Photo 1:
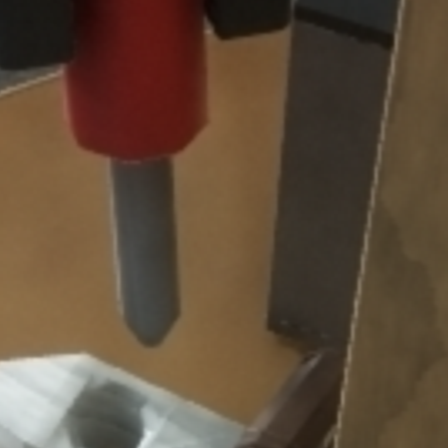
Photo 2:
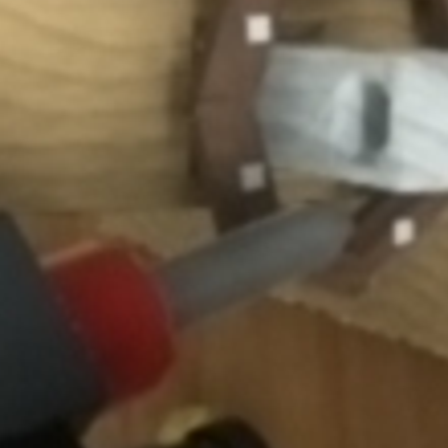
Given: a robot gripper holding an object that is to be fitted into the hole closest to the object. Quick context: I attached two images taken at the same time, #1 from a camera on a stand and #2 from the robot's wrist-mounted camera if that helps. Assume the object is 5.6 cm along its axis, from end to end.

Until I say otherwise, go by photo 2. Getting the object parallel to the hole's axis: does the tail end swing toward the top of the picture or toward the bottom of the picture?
Up
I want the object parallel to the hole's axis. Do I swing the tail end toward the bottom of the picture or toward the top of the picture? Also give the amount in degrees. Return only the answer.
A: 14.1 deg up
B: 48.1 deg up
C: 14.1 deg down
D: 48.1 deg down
A
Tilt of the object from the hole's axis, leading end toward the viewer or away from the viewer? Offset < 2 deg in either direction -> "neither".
Away
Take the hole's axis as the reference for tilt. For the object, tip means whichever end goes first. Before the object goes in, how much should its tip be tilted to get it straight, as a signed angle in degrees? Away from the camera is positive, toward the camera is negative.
-9.0°
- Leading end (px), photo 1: (152, 341)
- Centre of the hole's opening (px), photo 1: (111, 423)
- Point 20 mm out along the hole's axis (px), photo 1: (108, 312)
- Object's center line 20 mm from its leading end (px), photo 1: (141, 185)
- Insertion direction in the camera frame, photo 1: [-0.07, 0.52, 0.85]
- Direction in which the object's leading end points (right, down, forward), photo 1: [0.00, 0.74, 0.68]
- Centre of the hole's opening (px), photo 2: (360, 116)
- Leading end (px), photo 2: (345, 221)
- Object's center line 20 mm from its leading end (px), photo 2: (189, 288)
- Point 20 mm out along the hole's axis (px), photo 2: (179, 119)
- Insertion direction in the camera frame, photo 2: [0.86, -0.01, 0.51]
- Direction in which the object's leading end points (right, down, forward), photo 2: [0.74, -0.25, 0.63]
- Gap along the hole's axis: 1.8 mm
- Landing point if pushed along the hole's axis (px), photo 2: (360, 220)
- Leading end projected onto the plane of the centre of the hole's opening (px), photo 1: (152, 350)
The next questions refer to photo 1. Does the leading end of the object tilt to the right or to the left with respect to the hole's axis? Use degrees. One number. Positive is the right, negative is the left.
2.9
